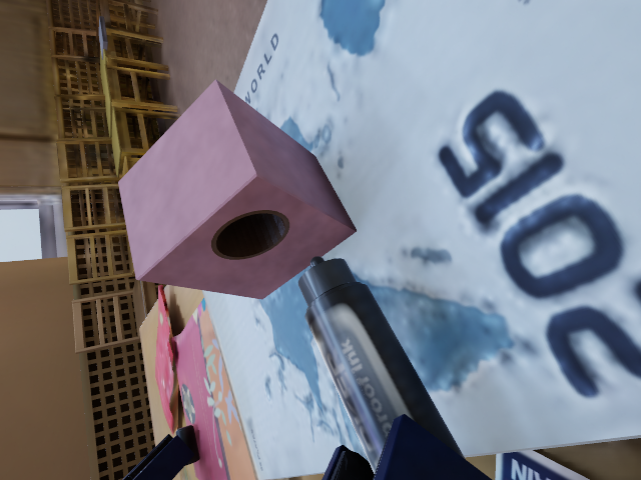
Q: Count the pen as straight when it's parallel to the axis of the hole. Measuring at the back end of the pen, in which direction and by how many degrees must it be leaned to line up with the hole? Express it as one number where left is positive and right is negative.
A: +2°
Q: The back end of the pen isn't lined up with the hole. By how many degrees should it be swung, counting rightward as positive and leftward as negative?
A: -2°
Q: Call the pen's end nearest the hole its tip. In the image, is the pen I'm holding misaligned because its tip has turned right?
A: No
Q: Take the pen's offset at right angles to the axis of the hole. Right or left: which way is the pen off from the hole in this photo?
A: It's off to the right.
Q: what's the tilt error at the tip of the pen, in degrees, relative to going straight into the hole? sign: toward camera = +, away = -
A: +2°
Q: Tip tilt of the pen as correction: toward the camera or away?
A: As correction, the tip should be tilted 2° away from the camera.
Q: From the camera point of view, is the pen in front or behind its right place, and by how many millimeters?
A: Behind, 5.8 mm
